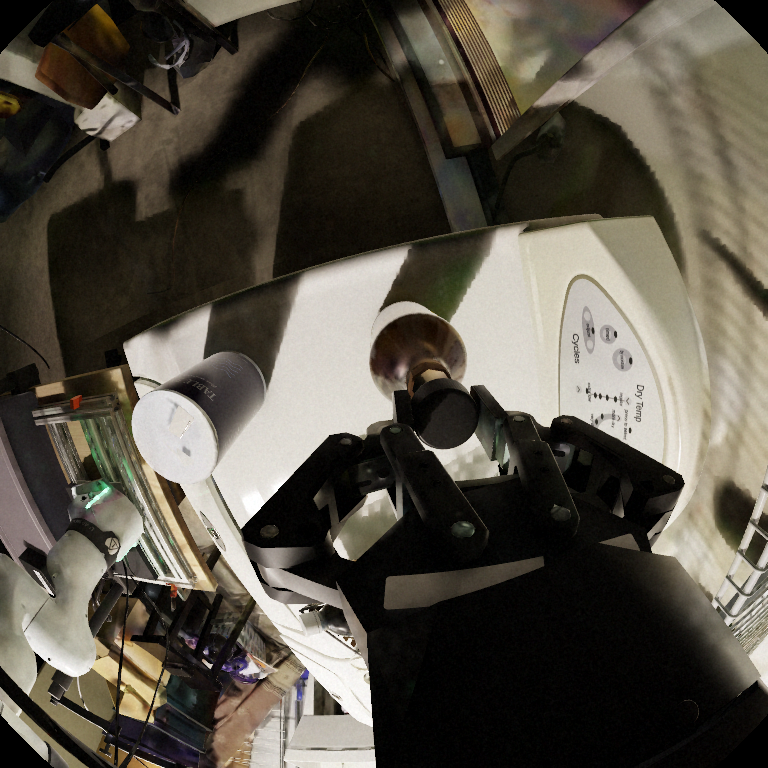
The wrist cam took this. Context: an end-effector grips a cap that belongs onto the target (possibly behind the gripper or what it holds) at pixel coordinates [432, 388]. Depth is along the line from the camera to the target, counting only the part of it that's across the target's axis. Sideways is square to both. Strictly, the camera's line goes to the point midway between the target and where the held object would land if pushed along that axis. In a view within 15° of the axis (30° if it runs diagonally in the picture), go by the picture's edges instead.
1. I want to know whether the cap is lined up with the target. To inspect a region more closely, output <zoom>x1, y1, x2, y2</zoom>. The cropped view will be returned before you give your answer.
<zoom>400, 330, 520, 450</zoom>
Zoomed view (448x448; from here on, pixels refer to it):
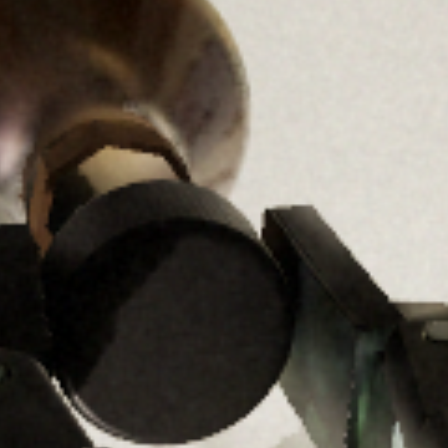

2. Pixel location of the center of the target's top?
[119, 220]

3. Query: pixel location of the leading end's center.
[153, 291]

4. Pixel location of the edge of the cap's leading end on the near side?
[105, 190]

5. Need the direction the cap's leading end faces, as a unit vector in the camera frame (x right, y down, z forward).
[-0.03, -0.33, 0.94]

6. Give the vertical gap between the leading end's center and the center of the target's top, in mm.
22.5 mm

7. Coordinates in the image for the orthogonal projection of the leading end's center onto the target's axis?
[146, 275]

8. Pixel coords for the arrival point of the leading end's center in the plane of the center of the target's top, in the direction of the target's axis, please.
[126, 234]

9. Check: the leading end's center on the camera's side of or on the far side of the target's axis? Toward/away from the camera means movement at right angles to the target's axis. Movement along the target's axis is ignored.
Far side

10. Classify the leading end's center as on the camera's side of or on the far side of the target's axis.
Far side
